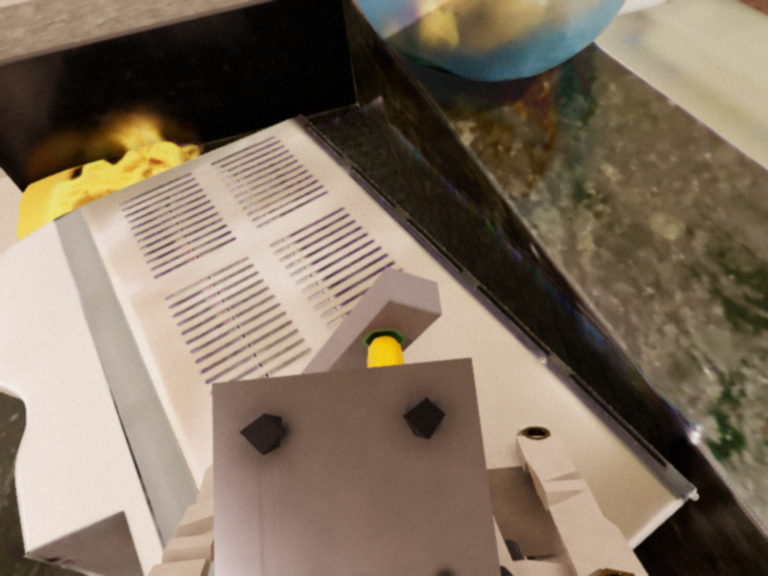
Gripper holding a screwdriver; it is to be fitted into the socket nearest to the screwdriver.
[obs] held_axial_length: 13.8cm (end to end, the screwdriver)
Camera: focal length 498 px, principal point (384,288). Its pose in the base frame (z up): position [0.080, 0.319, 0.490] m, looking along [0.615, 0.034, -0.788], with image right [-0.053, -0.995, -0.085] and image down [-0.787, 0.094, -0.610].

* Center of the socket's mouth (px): (384,340)
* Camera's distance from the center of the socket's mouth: 19.8 cm
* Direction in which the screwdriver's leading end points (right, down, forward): [-0.06, -0.81, 0.58]
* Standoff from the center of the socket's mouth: 2.5 mm
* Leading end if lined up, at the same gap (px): (384,346)
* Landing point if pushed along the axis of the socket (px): (383,335)
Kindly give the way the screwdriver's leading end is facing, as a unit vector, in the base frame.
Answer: [1.00, 0.00, 0.04]
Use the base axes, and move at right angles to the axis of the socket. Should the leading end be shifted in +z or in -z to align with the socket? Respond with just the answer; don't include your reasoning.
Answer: -z
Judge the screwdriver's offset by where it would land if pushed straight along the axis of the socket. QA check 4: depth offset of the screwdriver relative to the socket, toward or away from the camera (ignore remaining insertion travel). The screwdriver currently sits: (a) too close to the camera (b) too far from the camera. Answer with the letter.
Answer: a
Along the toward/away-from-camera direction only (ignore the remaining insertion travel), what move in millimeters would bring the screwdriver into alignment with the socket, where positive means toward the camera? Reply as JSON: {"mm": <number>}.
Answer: {"mm": -3.8}
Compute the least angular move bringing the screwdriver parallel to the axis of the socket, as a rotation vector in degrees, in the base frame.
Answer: [0, 2, 0]
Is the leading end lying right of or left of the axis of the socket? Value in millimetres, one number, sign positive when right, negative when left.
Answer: 0.0
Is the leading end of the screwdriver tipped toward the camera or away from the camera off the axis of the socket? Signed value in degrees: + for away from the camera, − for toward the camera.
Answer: -2.4
